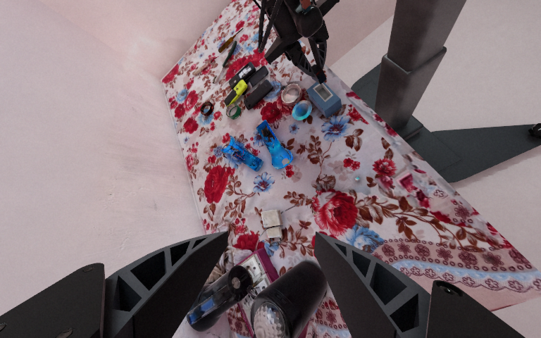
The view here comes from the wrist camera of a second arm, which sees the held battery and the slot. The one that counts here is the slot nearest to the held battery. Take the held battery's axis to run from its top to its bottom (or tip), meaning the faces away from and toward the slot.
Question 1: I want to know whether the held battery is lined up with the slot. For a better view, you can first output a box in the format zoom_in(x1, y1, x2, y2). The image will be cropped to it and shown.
zoom_in(280, 40, 380, 140)
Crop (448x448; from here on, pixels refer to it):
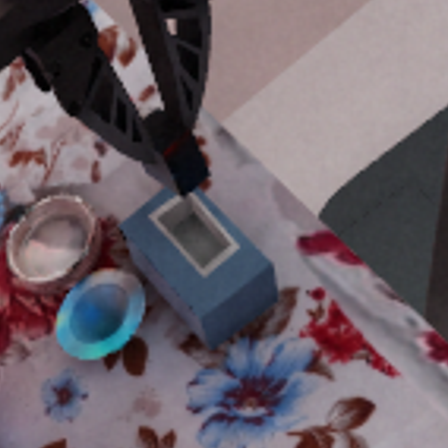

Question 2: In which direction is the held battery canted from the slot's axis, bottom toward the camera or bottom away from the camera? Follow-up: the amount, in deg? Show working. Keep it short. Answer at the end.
If it were straight, the held battery would be seen about 40° from end-on
It's seen about 61° from end-on
Its top leans 61 - 40 = 21° away from the camera, so its bottom points toward the camera
=> 21° toward

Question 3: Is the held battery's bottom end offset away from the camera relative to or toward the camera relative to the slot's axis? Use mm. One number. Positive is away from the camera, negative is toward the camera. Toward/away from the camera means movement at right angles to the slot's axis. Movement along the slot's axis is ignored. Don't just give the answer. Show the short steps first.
Bottom at (179, 173), slot at (194, 230)
Gap along the axis ≈ 40.3 mm
Pushed straight in, it lands at (194, 222)
Its miss has a component of 7.4 px away from the camera
Scale that way ≈ 1.52 px/mm
Offset = 7.4 / 1.52 = 4.9 mm
=> 4.9
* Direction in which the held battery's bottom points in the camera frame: [0.57, 0.49, 0.66]
